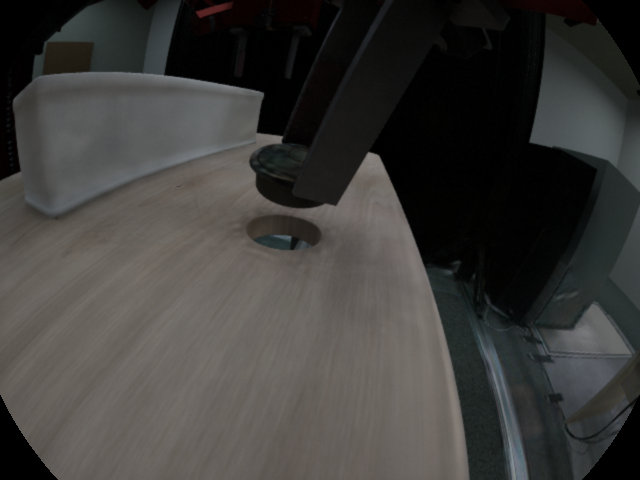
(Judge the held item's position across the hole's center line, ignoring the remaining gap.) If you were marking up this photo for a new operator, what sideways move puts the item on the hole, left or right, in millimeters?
Left, 2.8 mm

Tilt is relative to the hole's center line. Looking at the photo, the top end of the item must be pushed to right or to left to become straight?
left

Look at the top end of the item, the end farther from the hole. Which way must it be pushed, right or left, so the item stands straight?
Left

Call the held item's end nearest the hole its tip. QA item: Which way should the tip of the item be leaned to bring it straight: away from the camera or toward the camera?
The tip should be leaned 15° toward the camera.

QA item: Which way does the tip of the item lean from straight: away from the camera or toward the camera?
The tip leans 15° away from the camera.
